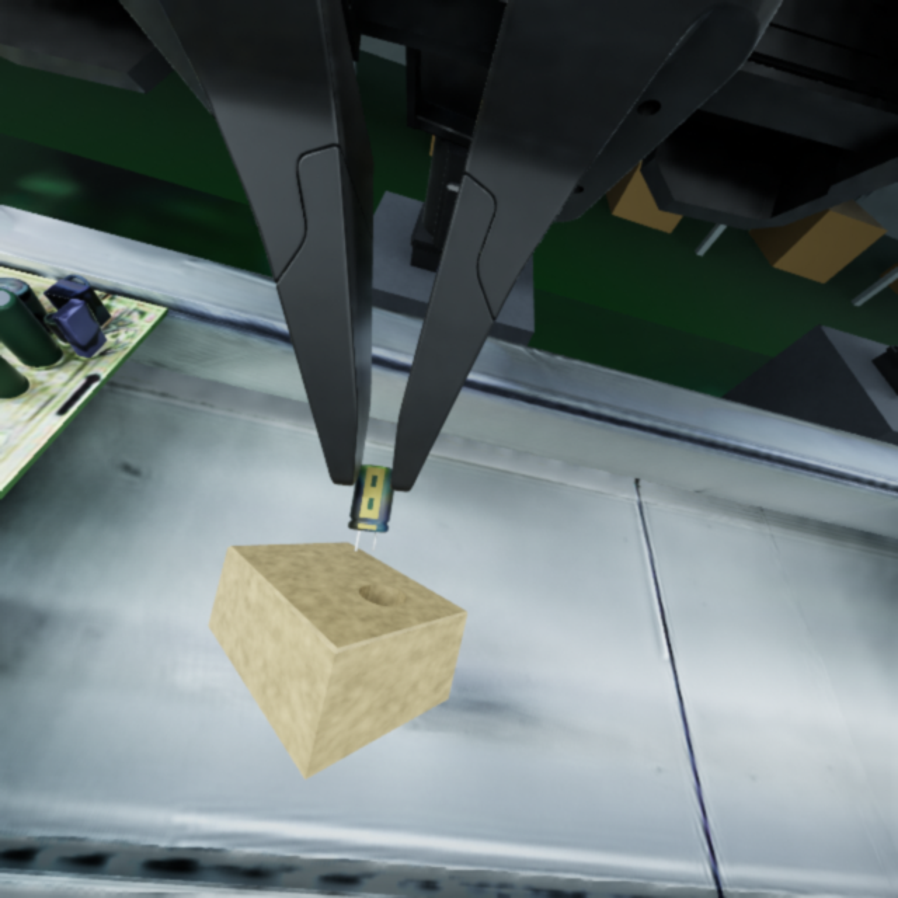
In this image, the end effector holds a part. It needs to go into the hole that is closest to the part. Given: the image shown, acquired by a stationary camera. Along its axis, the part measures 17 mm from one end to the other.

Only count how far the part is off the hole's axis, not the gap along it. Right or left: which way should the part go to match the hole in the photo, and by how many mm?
Right, 6 mm
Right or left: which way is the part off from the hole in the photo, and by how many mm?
Left, 6 mm
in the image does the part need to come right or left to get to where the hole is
right
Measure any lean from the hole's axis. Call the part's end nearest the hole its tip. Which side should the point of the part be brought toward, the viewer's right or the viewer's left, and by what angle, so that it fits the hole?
The viewer's left, 5.1°
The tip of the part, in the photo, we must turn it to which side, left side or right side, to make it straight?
left
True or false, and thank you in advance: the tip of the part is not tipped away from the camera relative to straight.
True
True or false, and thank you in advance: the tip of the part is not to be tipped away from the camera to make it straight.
False
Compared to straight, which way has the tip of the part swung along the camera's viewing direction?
Toward the camera
